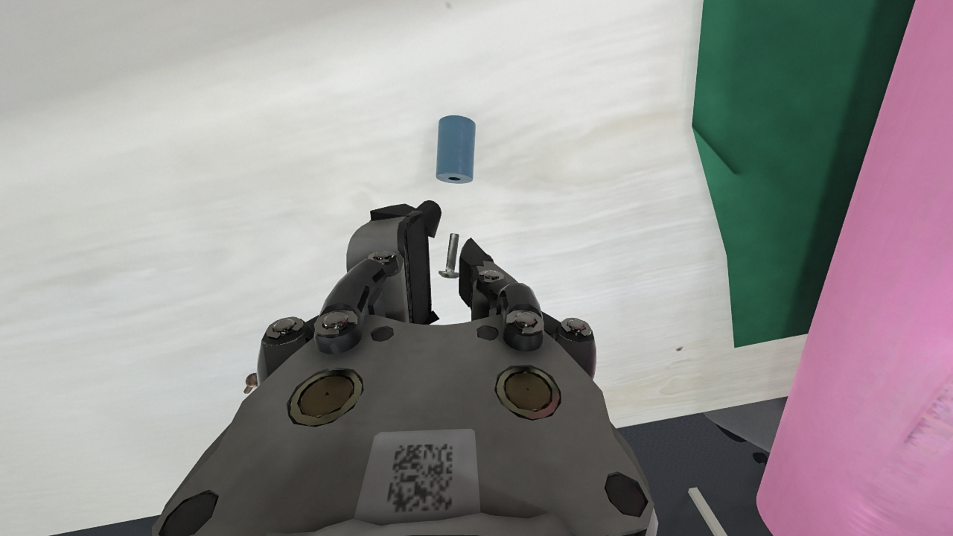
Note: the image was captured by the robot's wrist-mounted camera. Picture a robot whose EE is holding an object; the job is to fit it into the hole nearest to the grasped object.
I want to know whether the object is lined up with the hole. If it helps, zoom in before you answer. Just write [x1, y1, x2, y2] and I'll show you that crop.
[410, 170, 560, 320]
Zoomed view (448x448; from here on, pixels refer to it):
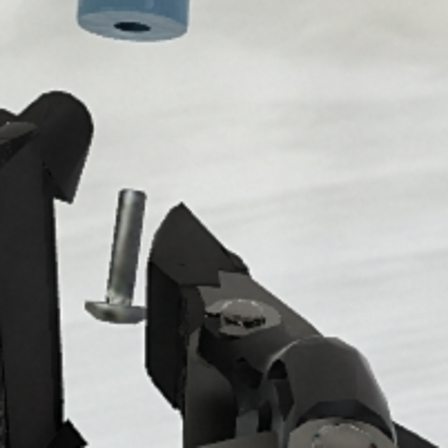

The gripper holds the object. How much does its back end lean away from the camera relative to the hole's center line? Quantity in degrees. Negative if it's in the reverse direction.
0

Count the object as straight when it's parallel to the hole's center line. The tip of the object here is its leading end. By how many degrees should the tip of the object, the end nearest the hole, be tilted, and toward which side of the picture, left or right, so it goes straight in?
4° to the left

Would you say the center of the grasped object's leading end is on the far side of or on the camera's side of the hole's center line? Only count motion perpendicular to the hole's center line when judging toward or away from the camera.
Camera's side

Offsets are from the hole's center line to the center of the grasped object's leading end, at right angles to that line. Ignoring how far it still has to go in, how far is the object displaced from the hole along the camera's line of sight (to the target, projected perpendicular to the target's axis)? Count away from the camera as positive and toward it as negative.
-2.9 mm

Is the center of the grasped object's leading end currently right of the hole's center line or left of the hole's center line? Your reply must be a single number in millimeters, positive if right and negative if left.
1.6

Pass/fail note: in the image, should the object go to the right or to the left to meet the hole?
To the left
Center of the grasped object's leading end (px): (133, 190)
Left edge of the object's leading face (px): (119, 188)
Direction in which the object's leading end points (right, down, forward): [0.13, -0.99, -0.02]
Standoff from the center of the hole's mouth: 28.6 mm
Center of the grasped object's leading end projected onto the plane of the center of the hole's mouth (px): (141, 23)
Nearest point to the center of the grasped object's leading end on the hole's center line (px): (124, 191)
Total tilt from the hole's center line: 4 degrees
